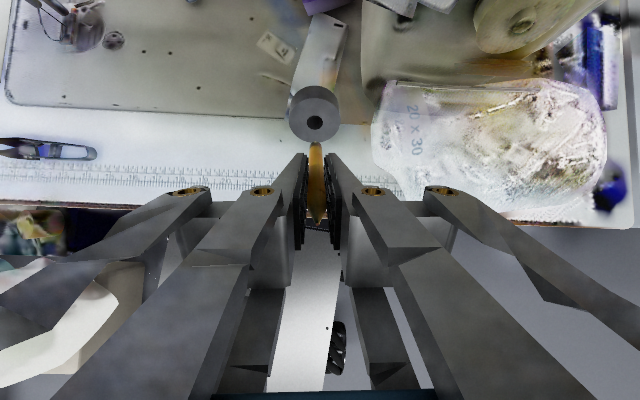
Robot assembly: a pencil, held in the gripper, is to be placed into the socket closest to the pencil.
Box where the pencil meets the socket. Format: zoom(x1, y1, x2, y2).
zoom(250, 80, 350, 180)
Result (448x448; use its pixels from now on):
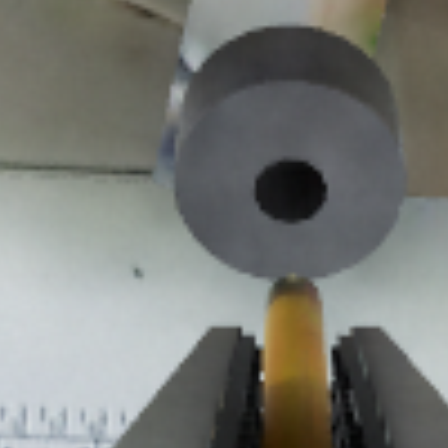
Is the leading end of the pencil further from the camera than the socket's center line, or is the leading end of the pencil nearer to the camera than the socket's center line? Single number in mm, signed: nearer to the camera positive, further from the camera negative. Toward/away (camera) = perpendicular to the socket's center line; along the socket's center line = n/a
-9
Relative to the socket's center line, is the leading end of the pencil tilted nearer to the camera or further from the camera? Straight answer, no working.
further
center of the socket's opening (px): [290, 192]
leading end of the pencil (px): [293, 301]
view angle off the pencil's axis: 16°
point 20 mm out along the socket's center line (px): [291, 253]
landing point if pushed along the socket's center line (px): [292, 227]
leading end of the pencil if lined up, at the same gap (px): [291, 266]
